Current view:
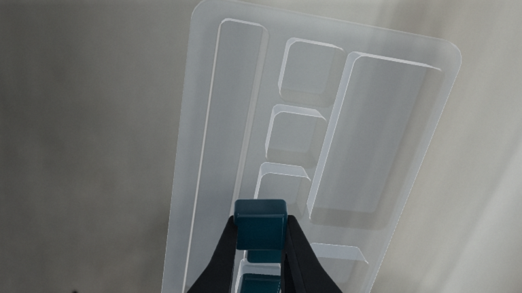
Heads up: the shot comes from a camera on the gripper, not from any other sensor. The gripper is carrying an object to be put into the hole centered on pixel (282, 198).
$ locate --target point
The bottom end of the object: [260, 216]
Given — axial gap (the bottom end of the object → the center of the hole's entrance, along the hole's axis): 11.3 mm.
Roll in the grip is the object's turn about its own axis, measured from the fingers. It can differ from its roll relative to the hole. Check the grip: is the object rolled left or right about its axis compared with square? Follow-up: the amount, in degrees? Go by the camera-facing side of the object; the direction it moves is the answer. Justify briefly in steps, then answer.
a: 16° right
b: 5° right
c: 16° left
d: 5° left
Across its leading end, its midline runs from [235, 216] to [284, 216]
Square in the fingers, that would run from [235, 214] to [284, 217]
So it's rolled about 5° left
Answer: d

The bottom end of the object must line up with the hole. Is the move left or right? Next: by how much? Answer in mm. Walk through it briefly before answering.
Leading end at [260, 216], hole at [282, 198]
Gap along the axis ≈ 11.3 mm
Pushed straight in, it lands at [257, 200]
Its miss has a component of 24.9 px left
Scale that way ≈ 2.32 px/mm
Offset = 24.9 / 2.32 = 10.7 mm
Answer: Right, 10.7 mm

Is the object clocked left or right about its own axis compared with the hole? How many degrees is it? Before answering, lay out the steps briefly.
Across its leading end, its midline runs from [235, 216] to [284, 216]
Matched to the hole, that would run from [235, 212] to [284, 219]
So it's rolled about 10° left
Answer: Left, 10°

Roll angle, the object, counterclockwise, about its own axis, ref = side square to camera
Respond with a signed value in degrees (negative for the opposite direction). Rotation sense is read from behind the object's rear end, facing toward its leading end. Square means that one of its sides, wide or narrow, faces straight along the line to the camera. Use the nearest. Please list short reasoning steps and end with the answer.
Across its leading end, its midline runs from [235, 216] to [284, 216]
Square to the camera, that would run from [235, 216] to [284, 215]
So it's rolled about 2° clockwise
Answer: -2
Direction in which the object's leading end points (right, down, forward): [-0.02, -0.54, 0.84]
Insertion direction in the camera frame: [-0.09, -0.43, 0.90]
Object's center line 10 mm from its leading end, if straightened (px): [262, 231]
